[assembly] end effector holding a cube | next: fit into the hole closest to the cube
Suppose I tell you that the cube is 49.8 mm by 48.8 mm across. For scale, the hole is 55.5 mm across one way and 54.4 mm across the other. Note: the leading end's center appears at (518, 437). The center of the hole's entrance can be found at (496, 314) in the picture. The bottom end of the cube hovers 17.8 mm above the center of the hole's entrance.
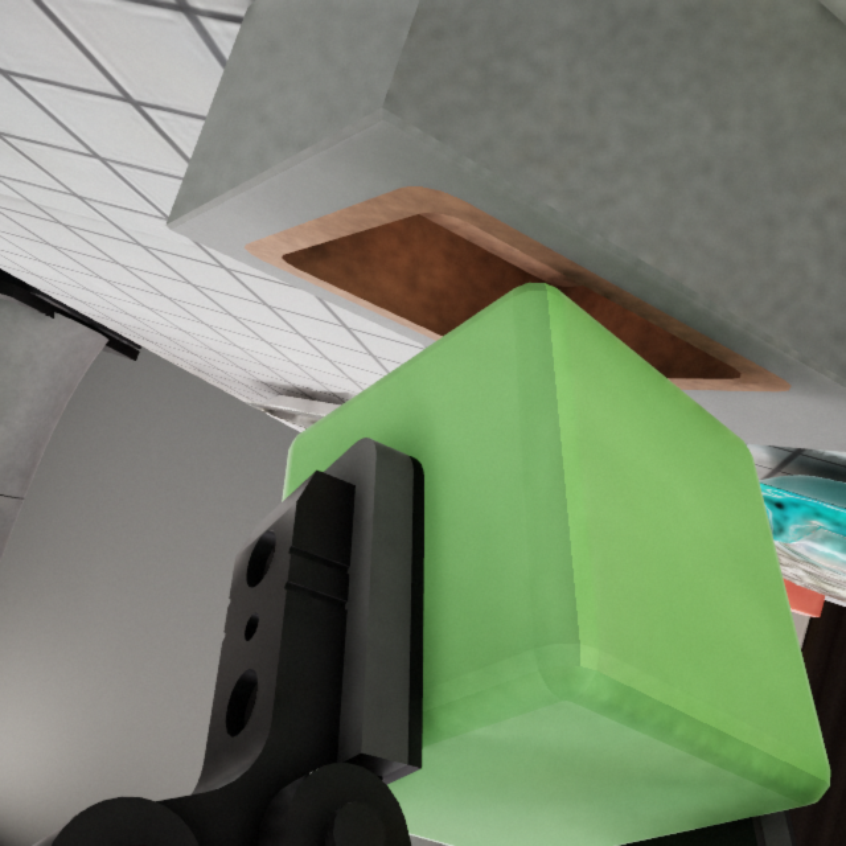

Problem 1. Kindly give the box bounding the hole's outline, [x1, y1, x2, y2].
[273, 207, 754, 379]
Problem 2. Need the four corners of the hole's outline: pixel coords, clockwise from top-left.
(273, 257), (440, 207), (754, 379), (530, 377)
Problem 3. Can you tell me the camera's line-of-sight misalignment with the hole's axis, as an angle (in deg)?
75°
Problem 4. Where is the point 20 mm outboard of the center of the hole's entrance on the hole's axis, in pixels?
(456, 437)
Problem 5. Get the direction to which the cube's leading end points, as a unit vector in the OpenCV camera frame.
[0.02, -0.79, 0.61]
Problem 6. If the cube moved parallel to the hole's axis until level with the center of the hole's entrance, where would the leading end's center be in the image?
(554, 324)
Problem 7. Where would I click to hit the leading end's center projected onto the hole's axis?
(461, 423)
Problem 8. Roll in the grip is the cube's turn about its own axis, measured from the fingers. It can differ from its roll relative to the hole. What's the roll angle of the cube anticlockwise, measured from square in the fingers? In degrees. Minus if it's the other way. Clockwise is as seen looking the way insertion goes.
-9
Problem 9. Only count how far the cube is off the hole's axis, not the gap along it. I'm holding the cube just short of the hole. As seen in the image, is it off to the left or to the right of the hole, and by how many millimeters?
To the right, 9 mm
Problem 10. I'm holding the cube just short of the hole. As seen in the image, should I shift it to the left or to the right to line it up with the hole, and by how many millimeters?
To the left, 9 mm
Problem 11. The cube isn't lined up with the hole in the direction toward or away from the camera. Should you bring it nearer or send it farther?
Farther
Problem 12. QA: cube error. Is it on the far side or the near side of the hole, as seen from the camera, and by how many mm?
Near side, 4 mm
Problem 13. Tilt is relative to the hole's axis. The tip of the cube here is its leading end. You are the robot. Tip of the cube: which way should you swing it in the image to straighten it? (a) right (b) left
a
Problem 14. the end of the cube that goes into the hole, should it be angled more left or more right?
right
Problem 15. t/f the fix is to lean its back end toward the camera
false
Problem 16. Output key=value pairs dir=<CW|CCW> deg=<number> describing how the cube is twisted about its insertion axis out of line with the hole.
dir=CW deg=8
